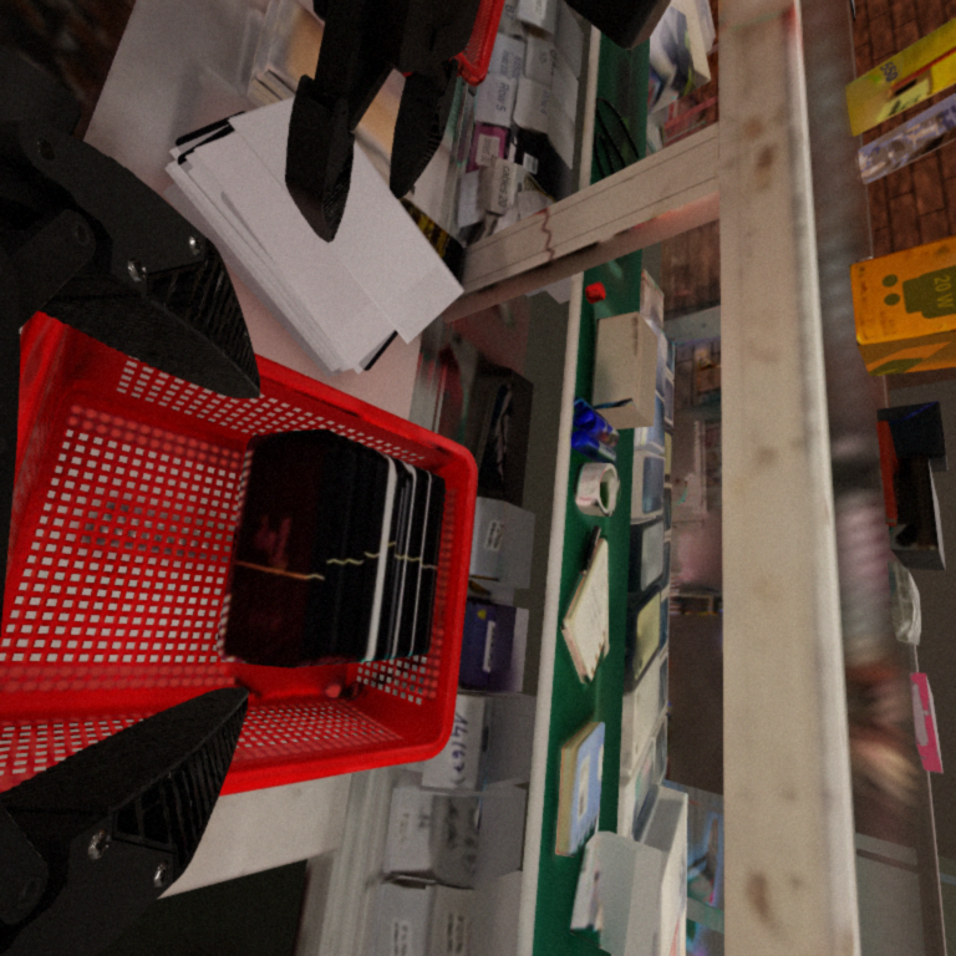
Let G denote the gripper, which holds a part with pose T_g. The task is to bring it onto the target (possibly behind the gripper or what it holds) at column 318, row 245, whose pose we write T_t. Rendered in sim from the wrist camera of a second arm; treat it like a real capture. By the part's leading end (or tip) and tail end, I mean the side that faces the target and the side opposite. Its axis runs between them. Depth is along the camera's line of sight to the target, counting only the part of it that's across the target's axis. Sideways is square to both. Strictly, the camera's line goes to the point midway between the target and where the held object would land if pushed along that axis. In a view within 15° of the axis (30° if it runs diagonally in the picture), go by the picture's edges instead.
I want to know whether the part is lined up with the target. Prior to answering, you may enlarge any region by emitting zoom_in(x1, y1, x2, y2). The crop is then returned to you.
zoom_in(130, 0, 570, 440)
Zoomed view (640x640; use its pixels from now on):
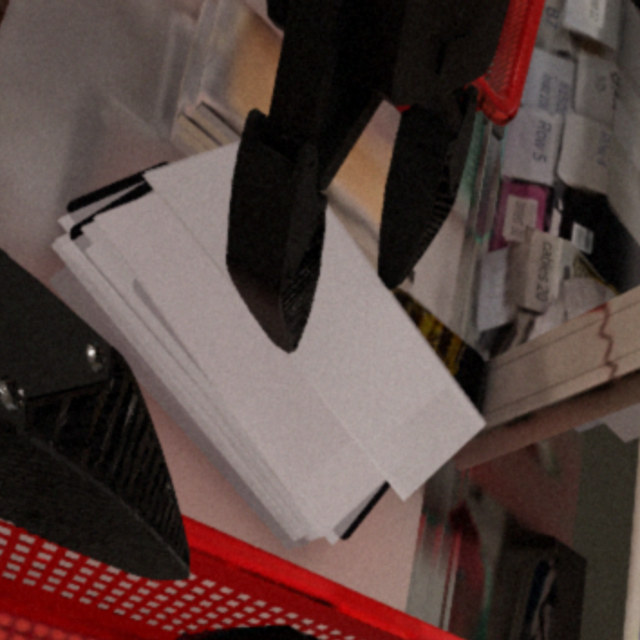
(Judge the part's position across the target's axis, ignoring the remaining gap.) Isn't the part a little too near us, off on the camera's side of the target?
No
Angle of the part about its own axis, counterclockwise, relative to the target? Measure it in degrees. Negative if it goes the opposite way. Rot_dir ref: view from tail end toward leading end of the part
-1
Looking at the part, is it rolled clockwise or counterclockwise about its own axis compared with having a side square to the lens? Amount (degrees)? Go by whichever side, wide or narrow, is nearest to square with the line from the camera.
Clockwise, 11°
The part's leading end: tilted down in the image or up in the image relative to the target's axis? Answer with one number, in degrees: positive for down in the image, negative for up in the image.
10
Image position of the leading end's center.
(337, 317)
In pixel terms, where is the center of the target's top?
(274, 357)
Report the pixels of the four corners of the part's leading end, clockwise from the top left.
(142, 175), (271, 132), (484, 425), (403, 501)
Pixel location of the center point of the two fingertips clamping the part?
(334, 339)
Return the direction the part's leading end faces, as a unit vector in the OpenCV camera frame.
[-0.65, 0.22, 0.72]
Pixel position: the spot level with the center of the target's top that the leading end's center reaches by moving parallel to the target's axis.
(282, 354)
